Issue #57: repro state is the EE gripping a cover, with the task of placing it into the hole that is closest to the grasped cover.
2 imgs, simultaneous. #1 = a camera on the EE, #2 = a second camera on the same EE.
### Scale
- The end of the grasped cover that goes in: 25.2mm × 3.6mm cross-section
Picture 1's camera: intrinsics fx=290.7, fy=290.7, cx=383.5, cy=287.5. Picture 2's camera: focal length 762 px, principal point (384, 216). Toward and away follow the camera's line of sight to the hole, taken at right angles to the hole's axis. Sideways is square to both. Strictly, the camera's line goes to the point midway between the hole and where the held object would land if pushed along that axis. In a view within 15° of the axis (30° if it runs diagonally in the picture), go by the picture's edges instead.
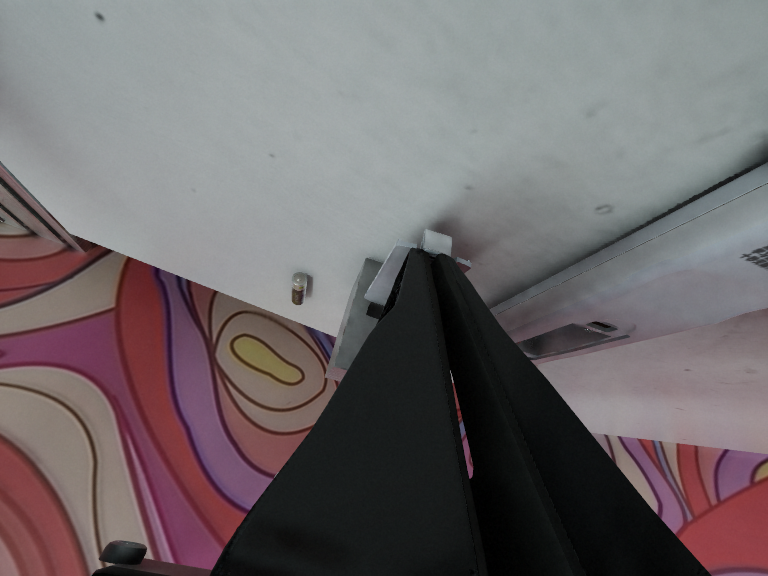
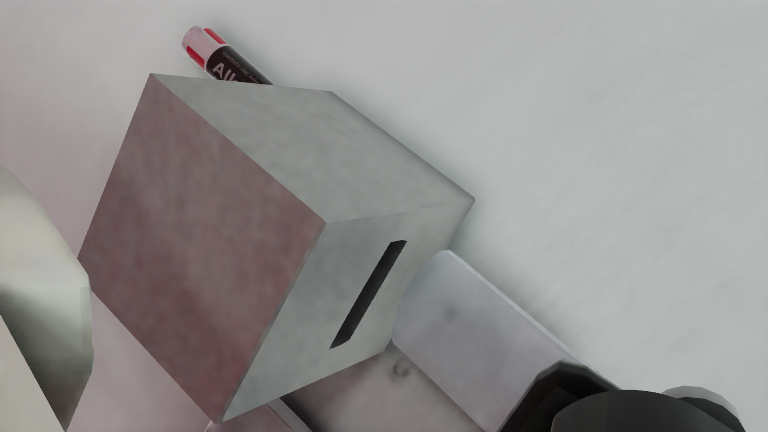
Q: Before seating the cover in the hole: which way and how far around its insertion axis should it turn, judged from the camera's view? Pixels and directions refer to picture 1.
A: clockwise 2.5°

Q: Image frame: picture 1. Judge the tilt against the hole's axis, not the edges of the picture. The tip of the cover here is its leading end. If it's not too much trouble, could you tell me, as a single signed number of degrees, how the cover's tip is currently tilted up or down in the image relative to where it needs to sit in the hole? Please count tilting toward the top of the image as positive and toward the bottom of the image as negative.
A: +3.9°

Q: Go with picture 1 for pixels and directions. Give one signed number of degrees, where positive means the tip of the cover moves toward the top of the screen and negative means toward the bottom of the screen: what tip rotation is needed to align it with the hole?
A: -3.9

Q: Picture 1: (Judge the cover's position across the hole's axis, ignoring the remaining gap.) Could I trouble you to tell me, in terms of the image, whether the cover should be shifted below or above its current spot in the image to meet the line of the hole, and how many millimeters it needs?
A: Below, 4 mm

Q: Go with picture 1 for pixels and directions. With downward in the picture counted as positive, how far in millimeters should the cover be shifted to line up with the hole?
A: +4 mm

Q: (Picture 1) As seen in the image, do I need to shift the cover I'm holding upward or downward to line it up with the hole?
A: downward

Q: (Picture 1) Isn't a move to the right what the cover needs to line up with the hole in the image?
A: Yes

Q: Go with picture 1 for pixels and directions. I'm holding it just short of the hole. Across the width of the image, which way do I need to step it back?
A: To the right.

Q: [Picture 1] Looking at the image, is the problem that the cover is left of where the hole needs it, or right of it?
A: It's left of it.

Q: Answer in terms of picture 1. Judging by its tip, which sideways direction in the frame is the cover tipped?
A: Right
